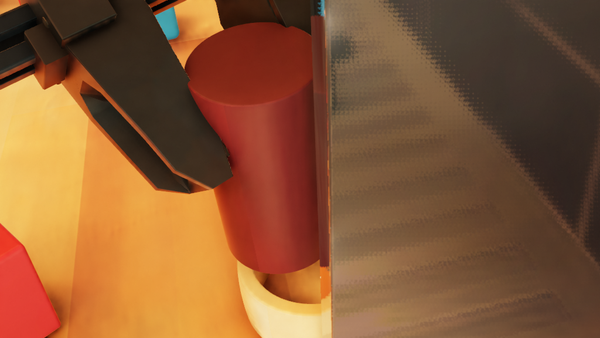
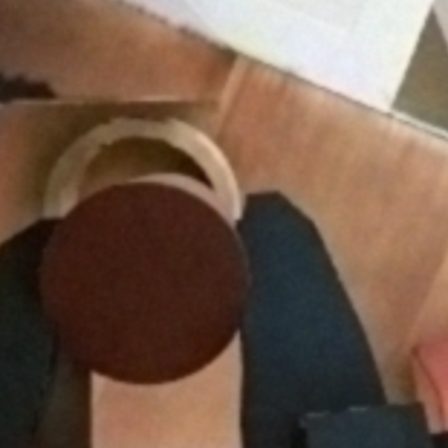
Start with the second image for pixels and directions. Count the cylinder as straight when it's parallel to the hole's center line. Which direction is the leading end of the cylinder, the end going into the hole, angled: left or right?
left

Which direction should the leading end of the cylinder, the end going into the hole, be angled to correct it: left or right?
right

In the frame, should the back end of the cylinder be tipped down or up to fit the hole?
down

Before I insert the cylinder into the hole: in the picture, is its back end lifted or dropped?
Lifted

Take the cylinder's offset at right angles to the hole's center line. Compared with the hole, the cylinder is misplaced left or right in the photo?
Right

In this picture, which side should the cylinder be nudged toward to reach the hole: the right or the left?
It should be nudged toward the left.

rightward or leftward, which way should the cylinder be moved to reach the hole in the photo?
leftward

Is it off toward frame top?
No
